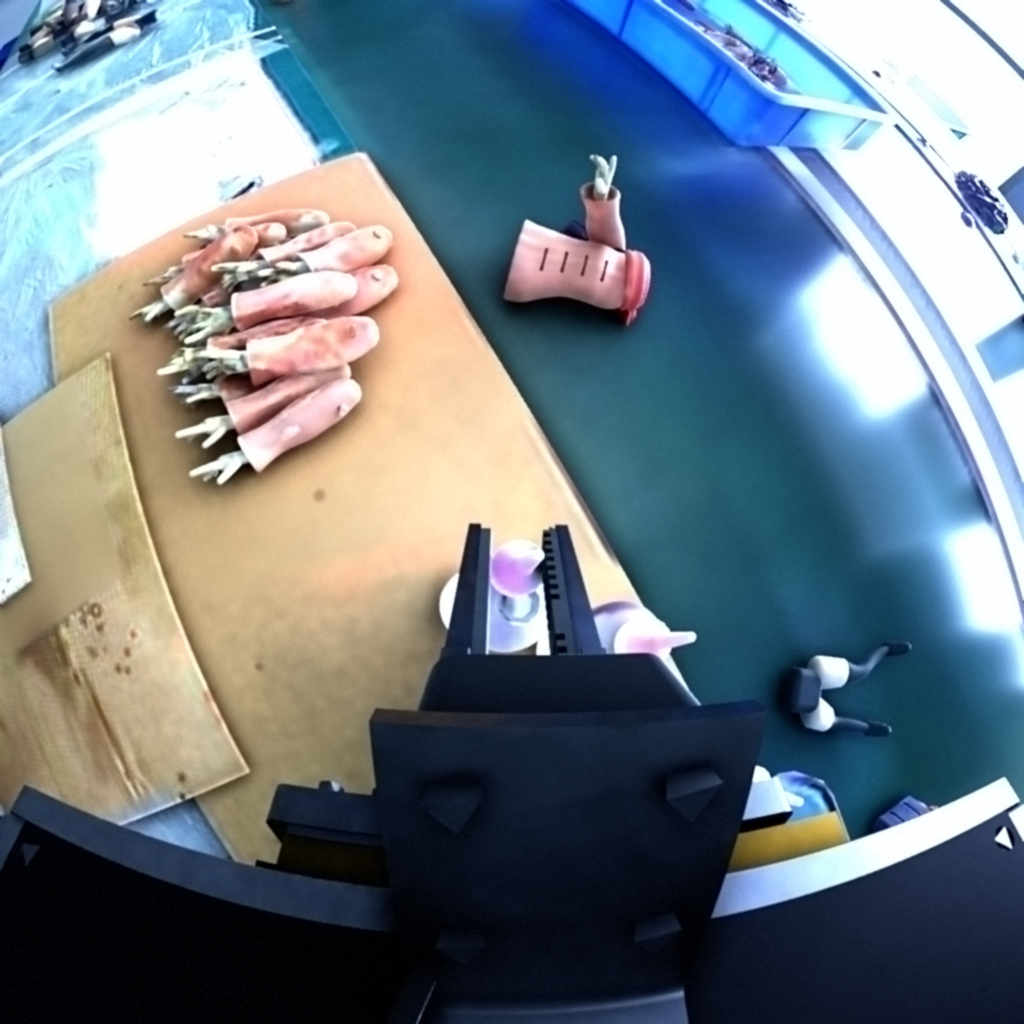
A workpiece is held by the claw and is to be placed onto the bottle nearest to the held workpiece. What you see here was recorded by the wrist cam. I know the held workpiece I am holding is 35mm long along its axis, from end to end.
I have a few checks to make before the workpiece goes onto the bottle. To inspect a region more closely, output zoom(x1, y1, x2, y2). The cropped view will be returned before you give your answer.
zoom(430, 470, 610, 650)
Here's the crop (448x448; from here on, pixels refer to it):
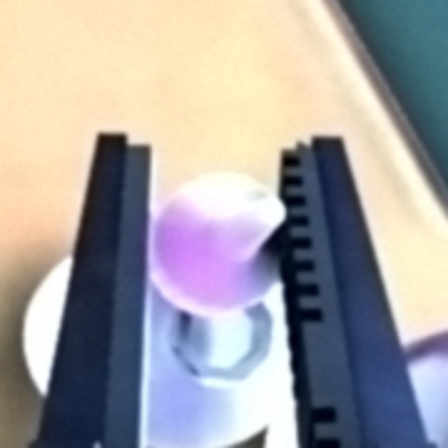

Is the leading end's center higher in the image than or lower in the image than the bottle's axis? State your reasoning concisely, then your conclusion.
Leading end at [209, 251], bottle at [226, 330]
Gap along the axis ≈ 0.2 mm
Pushed straight on, it lands at [209, 251]
Its miss has a component of 79.6 px up in the image
Scale that way ≈ 7.96 px/mm
Offset = 79.6 / 7.96 = 10.0 mm
Answer: higher

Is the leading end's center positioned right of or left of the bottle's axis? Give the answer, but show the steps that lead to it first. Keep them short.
Leading end at [209, 251], bottle at [226, 330]
Gap along the axis ≈ 0.2 mm
Pushed straight on, it lands at [209, 251]
Its miss has a component of 16.4 px left
Scale that way ≈ 7.88 px/mm
Offset = 16.4 / 7.88 = 2.1 mm
Answer: left

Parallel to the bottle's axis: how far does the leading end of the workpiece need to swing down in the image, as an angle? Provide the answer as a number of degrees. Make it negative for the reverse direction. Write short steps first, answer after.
Leading end at [209, 251]
30 mm back along its center line: [256, 217]
If it were straight, that would be at [260, 221]
The difference has a component of 4.0 px up in the image
At about 9.69 px/mm, that's 4.0 / 9.69 = 0.4 mm
Its rear end leans asin(0.4 / 30) = 1° that way, so its leading end points down in the image
Answer: -1

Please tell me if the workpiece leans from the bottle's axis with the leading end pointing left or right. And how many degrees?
right, 1 degree

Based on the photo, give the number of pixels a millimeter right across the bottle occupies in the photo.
7.9

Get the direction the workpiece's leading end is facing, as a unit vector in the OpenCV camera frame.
[-0.16, 0.23, 0.96]

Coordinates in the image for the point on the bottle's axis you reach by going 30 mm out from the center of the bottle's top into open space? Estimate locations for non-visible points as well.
[280, 319]
